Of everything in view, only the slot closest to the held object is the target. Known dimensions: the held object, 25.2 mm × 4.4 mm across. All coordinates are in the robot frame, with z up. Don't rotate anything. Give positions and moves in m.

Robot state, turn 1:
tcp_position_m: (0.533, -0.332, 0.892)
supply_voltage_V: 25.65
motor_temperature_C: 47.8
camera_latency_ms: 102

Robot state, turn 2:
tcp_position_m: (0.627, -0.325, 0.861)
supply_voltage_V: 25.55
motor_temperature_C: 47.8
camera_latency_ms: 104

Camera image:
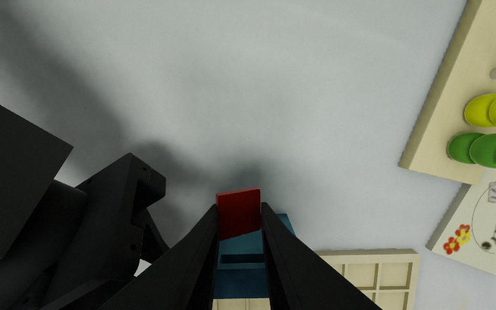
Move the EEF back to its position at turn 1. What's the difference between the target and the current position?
(-0.094, -0.007, 0.031)
